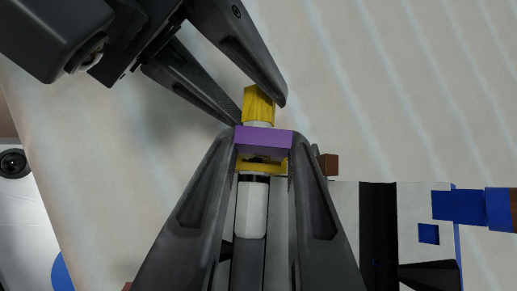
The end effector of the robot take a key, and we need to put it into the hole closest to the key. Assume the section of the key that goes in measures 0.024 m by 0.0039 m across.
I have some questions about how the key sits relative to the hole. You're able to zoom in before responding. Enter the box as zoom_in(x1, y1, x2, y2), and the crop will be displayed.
zoom_in(220, 80, 340, 200)
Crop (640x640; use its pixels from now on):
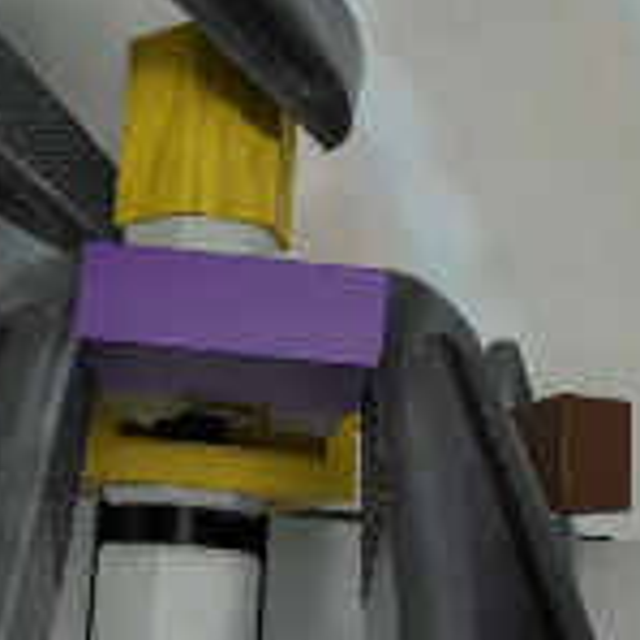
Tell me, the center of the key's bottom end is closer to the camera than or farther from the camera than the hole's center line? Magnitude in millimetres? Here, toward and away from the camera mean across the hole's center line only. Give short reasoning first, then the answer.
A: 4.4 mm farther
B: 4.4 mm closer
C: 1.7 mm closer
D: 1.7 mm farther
Leading end at (225, 413), hole at (225, 423)
Gap along the axis ≈ 6.0 mm
Pushed straight in, it lands at (208, 419)
Its miss has a component of 14.8 px closer to the camera
Scale that way ≈ 8.54 px/mm
Offset = 14.8 / 8.54 = 1.7 mm
So: C
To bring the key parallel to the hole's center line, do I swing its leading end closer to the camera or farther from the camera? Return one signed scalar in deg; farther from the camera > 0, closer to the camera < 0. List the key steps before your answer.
Leading end at (225, 413)
30 mm back along its center line: (229, 343)
If it were straight, that would be at (331, 370)
The difference has a component of 80.1 px closer to the camera
At about 10.8 px/mm, that's 80.1 / 10.8 = 7.4 mm
Its rear end leans asin(7.4 / 30) = 14° that way, so its leading end points farther from the camera
So: -14
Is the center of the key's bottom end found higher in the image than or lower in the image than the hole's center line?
higher
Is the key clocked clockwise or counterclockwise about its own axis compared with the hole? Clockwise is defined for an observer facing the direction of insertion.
clockwise
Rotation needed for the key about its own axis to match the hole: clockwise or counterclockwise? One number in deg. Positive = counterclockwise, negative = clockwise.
2
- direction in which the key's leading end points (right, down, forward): [0.00, 0.24, 0.97]
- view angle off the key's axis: 11°
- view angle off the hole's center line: 19°
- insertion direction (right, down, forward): [-0.29, 0.16, 0.94]
